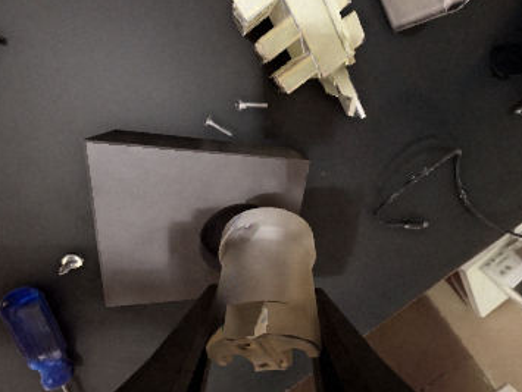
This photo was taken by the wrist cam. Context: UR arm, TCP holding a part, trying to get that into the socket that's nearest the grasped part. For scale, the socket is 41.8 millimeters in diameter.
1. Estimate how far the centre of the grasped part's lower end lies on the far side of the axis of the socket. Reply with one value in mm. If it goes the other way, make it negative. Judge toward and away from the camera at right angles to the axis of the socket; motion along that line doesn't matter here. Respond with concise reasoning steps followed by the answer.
Leading end at (267, 240), socket at (241, 241)
Gap along the axis ≈ 12.8 mm
Pushed straight in, it lands at (261, 226)
Its miss has a component of 7.6 px towards the camera
Scale that way ≈ 1.68 px/mm
Offset = 7.6 / 1.68 = 4.5 mm
=> -4.5
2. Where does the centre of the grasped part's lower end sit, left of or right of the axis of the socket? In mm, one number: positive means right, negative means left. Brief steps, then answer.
Leading end at (267, 240), socket at (241, 241)
Gap along the axis ≈ 12.8 mm
Pushed straight in, it lands at (261, 226)
Its miss has a component of 24.0 px right
Scale that way ≈ 2.01 px/mm
Offset = 24.0 / 2.01 = 11.9 mm
=> 11.9
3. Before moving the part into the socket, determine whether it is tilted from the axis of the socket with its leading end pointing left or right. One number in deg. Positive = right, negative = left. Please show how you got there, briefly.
Leading end at (267, 240)
30 mm back along its center line: (266, 307)
If it were straight, that would be at (289, 289)
The difference has a component of 27.5 px left
At about 2.97 px/mm, that's 27.5 / 2.97 = 9.3 mm
Its rear end leans asin(9.3 / 30) = 18° that way, so its leading end points right
=> 18
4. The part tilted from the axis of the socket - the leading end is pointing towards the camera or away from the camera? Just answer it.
Towards
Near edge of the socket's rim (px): (228, 205)
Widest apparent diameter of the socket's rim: 84 px
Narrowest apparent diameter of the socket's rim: 70 px
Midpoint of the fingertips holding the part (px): (265, 297)
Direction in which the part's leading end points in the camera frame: [0.00, -0.62, 0.78]
